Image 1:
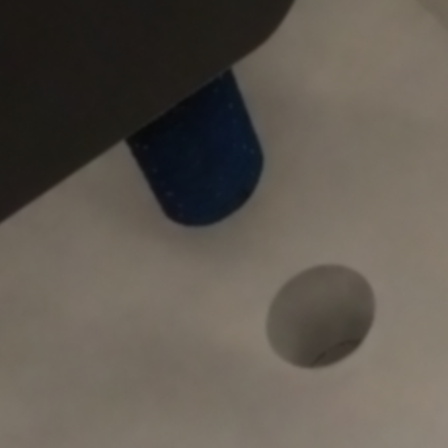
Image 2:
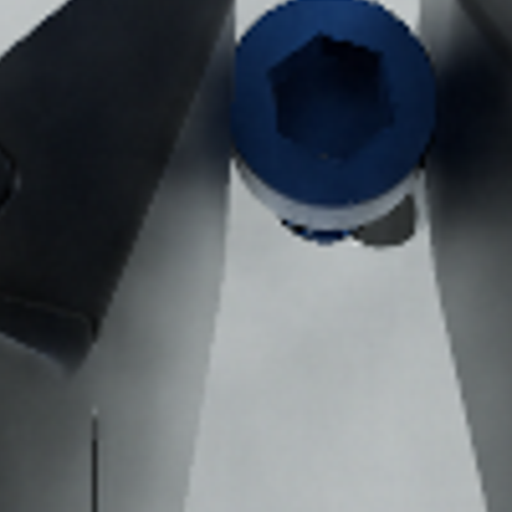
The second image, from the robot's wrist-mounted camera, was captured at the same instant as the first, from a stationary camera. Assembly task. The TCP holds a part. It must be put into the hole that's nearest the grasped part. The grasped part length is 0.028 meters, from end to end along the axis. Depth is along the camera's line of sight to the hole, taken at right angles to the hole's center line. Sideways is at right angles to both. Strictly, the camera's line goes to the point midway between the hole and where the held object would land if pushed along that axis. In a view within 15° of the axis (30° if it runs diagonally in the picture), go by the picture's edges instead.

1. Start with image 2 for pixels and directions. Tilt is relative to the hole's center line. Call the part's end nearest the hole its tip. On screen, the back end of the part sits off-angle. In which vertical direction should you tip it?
Down
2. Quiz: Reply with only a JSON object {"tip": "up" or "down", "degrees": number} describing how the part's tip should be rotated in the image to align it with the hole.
{"tip": "up", "degrees": 2}
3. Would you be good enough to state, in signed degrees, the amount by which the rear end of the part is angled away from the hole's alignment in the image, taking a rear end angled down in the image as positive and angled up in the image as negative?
-2°
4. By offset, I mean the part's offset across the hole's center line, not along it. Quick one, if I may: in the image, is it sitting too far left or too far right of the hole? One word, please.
left
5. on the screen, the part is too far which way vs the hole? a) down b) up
a
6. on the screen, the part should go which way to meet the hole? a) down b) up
b
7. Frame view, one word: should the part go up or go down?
up
